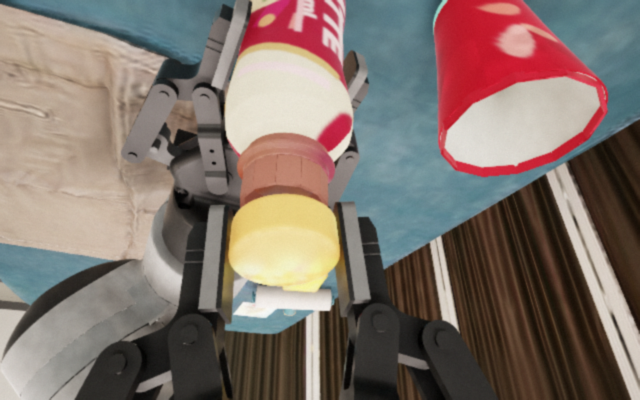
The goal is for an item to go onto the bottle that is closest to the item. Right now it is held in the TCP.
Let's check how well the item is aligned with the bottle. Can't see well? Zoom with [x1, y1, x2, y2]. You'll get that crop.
[210, 180, 370, 340]
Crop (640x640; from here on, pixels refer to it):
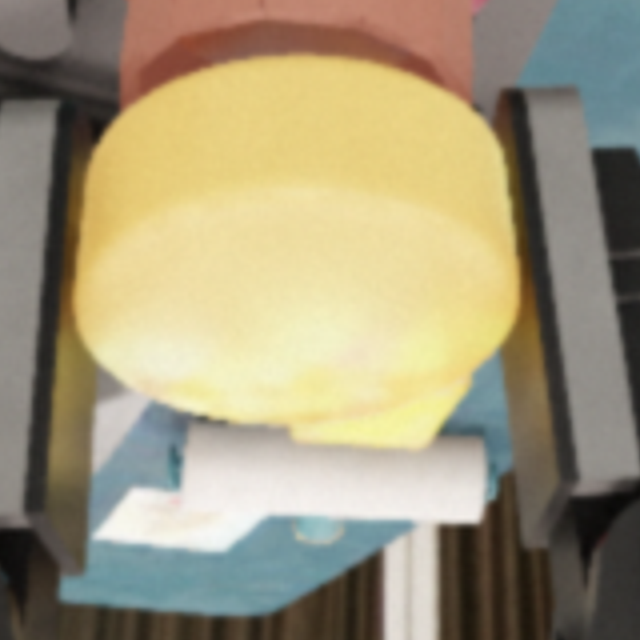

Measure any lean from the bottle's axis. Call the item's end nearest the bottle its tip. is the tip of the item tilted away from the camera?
yes

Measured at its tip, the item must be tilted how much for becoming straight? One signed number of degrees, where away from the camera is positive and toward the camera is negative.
-10°

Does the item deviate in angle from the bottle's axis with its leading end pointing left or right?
left

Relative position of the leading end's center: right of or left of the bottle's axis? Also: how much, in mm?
right, 1.1 mm

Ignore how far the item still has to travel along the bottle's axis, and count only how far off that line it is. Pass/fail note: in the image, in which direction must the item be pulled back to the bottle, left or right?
Left

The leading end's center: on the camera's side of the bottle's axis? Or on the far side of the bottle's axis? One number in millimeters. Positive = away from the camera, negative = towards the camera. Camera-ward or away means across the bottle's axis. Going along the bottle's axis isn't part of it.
2.8
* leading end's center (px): (302, 174)
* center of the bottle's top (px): (295, 111)
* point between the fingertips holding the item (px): (297, 191)
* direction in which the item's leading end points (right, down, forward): [-0.08, -0.77, 0.64]
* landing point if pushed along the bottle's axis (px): (305, 126)
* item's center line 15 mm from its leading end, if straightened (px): (291, 325)
